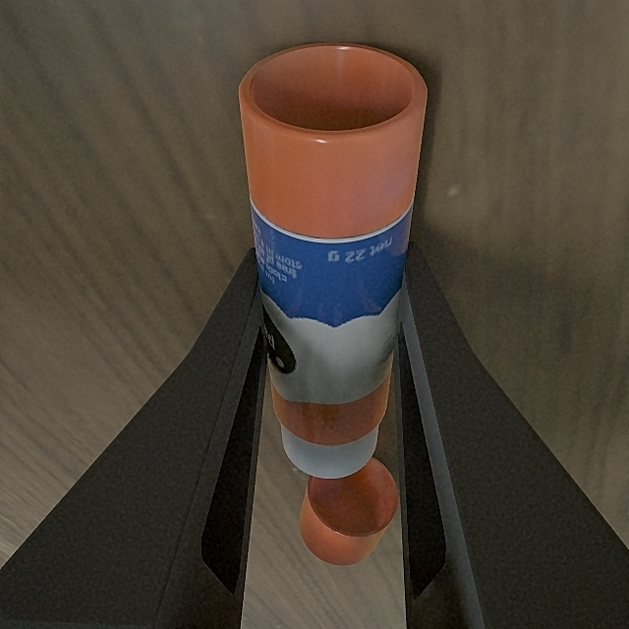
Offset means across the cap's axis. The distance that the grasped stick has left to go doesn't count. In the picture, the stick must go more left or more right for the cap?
More right

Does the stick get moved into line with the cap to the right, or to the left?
right

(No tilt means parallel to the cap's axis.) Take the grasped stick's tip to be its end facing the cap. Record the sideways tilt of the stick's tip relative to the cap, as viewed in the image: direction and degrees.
Right, 8°
